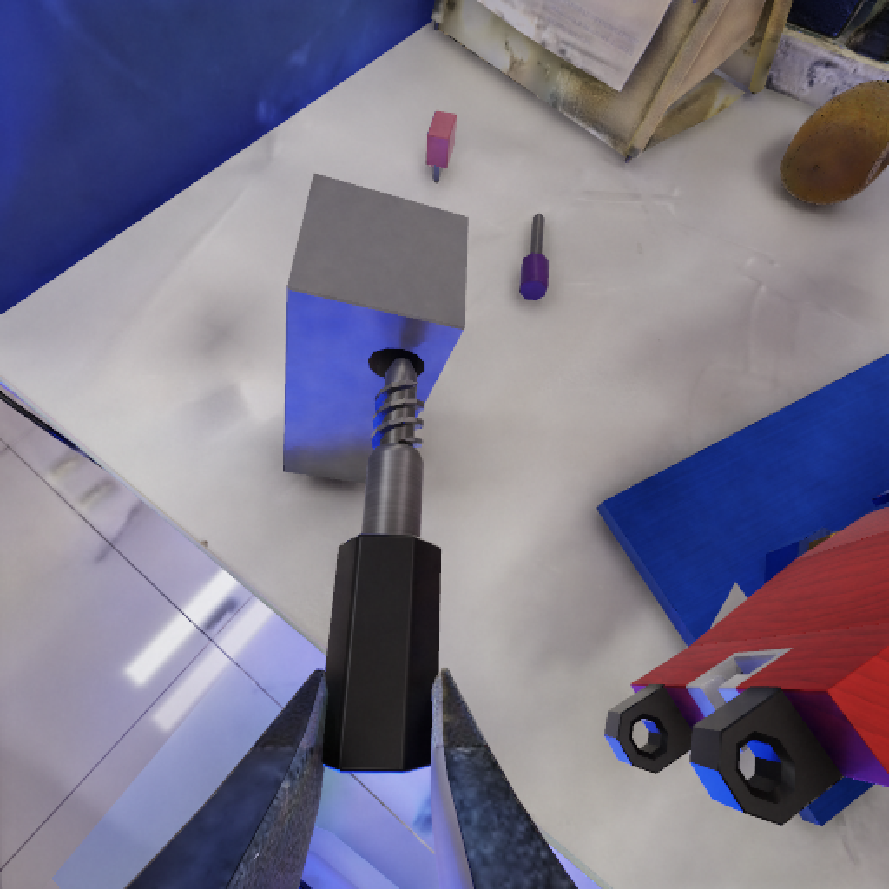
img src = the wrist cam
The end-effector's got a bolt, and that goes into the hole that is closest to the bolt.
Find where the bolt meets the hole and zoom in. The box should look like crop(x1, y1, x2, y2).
crop(250, 260, 530, 540)
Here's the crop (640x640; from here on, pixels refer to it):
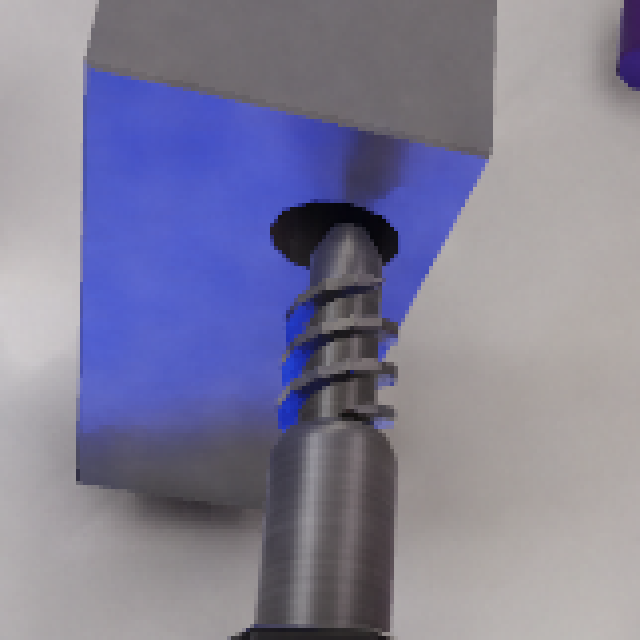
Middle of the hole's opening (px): x=334, y=240
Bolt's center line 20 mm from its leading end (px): x=338, y=392
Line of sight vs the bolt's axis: 56 deg
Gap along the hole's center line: 3.1 mm
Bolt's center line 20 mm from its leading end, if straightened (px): x=333, y=390
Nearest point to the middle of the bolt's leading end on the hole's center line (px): x=332, y=262
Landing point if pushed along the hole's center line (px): x=350, y=209
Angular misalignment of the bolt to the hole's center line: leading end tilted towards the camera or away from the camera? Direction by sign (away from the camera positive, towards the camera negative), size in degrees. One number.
-1
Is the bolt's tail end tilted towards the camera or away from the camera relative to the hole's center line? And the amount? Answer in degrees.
Away, 1 deg
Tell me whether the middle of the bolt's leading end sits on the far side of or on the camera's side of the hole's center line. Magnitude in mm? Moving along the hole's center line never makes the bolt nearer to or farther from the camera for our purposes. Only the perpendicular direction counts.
Camera's side, 6.4 mm
